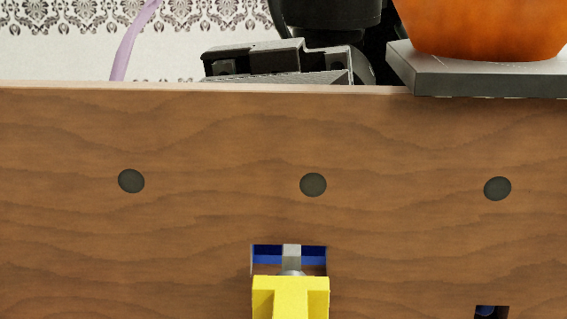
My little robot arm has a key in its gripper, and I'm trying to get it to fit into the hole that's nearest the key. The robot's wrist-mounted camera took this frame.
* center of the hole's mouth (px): (288, 261)
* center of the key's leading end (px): (291, 272)
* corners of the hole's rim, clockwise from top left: (250, 244), (328, 246), (326, 278), (250, 276)
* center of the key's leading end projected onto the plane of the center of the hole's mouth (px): (291, 254)
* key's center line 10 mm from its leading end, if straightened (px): (290, 301)
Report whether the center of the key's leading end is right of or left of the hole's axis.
right
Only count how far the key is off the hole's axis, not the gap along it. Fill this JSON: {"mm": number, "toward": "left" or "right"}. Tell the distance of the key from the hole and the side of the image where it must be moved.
{"mm": 1, "toward": "left"}
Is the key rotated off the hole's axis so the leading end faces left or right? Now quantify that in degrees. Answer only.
left, 0.2 deg
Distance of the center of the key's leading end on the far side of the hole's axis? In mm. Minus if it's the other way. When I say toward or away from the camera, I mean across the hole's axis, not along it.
-2
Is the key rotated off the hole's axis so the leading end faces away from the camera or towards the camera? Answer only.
towards
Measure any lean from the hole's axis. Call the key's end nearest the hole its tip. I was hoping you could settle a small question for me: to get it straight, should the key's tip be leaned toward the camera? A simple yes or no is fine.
No
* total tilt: 5.7 deg
